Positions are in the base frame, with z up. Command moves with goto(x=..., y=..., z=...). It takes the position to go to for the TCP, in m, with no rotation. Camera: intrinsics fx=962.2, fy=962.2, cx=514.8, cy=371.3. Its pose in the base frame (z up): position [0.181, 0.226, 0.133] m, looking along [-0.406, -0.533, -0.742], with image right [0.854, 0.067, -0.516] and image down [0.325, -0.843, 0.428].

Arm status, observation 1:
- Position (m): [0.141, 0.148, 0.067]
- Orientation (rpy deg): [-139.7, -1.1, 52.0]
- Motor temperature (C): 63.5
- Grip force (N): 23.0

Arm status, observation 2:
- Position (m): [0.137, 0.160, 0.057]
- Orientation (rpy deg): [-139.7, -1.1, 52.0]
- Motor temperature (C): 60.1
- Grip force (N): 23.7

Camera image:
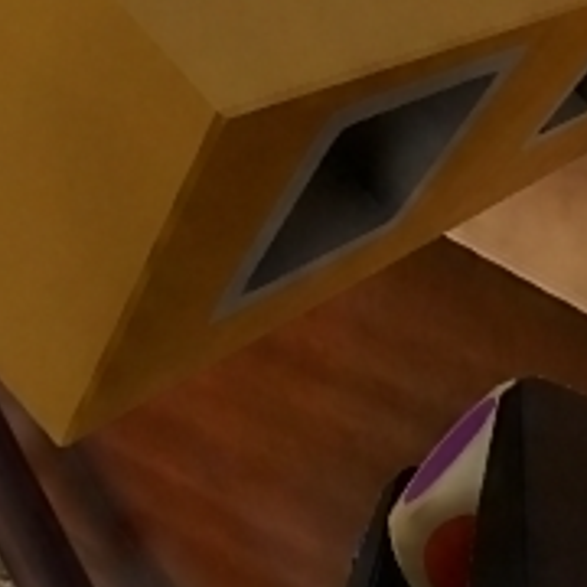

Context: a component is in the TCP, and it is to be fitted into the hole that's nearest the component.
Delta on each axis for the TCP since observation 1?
[-0.004, 0.012, -0.010]
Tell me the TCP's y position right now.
0.160 m
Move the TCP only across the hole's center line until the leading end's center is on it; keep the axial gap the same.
goto(x=0.144, y=0.170, z=0.051)
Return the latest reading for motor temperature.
60.1 C
